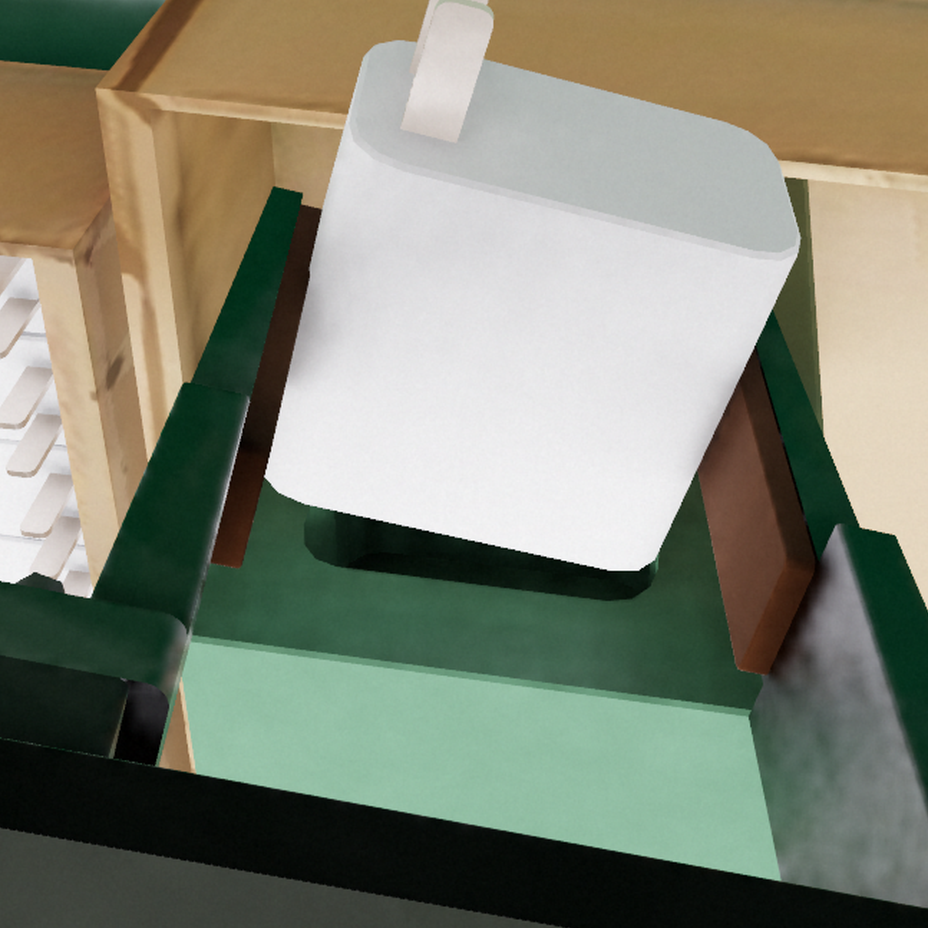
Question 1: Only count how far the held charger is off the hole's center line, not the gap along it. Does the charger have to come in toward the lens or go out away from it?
out
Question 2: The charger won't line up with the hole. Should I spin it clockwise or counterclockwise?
Spin it 7.2° clockwise.
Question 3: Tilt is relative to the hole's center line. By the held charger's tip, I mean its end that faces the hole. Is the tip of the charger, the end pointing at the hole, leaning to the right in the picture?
No
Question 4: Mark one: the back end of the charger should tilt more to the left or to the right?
left
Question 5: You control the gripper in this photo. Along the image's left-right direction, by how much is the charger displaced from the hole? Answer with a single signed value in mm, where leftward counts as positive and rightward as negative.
+3.3 mm
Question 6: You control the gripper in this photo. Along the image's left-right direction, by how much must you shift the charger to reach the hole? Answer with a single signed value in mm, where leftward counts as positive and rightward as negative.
-3.3 mm
